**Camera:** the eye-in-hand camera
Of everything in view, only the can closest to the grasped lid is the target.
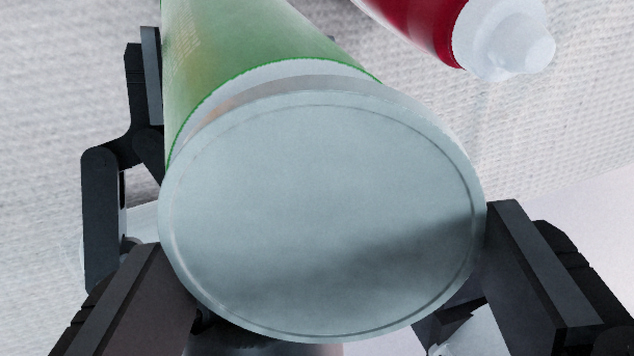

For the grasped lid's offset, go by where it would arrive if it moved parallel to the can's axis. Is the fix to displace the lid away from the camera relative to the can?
Yes

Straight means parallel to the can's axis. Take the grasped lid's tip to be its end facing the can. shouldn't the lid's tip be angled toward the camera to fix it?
yes

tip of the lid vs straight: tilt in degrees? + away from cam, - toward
+7.1°

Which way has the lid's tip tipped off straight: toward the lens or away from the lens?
Away from the lens, by 7.1°.

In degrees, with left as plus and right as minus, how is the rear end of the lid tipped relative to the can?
+17.4°

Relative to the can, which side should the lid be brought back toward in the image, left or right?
Left
